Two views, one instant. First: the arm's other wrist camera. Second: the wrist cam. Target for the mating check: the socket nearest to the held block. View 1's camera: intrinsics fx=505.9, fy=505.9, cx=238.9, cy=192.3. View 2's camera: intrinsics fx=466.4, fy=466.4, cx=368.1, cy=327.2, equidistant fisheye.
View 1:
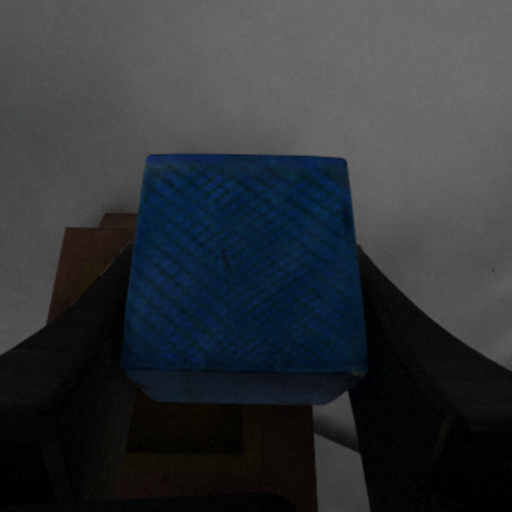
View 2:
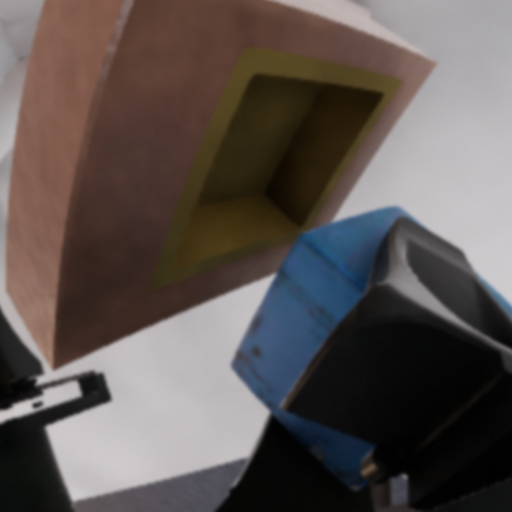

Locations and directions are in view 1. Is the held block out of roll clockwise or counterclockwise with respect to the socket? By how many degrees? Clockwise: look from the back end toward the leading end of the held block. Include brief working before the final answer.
Across its leading end, its midline runs from x=161, y=312 to x=323, y=315
Matched to the socket, that would run from x=161, y=313 to x=323, y=315
So it's rolled about 0°
=> 0 degrees
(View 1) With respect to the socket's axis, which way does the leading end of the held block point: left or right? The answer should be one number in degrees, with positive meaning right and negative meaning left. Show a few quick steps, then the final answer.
Leading end at x=242, y=314
30 mm back along its center line: x=243, y=280
If it were straight, that would be at x=246, y=281
The difference has a component of 2.6 px left
At about 3.97 px/mm, that's 2.6 / 3.97 = 0.7 mm
Its back end leans asin(0.7 / 30) = 1° that way, so its leading end points right
=> 1
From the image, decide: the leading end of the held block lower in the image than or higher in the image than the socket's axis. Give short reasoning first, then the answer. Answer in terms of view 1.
Leading end at x=242, y=314, socket at x=164, y=359
Gap along the axis ≈ 20.1 mm
Pushed straight in, it lands at x=240, y=330
Its miss has a component of 29.6 px toward the top of the picture
Scale that way ≈ 3.07 px/mm
Offset = 29.6 / 3.07 = 9.6 mm
=> Higher
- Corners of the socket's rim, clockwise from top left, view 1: x=95, y=278, x=245, y=282, x=243, y=454, x=68, y=451
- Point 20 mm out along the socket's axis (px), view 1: x=157, y=346
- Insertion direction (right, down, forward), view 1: [-0.03, 0.49, 0.87]
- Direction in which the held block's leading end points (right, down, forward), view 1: [-0.01, 0.49, 0.87]
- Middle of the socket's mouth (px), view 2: x=283, y=171
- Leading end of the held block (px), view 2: x=314, y=280
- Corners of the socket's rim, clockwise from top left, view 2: x=253, y=72, x=385, y=93, x=301, y=229, x=170, y=271
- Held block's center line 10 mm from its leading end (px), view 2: x=339, y=303
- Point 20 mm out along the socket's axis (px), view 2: x=337, y=219
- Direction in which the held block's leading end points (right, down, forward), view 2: [-0.72, -0.68, 0.14]
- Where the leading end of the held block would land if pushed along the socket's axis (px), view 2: x=269, y=235
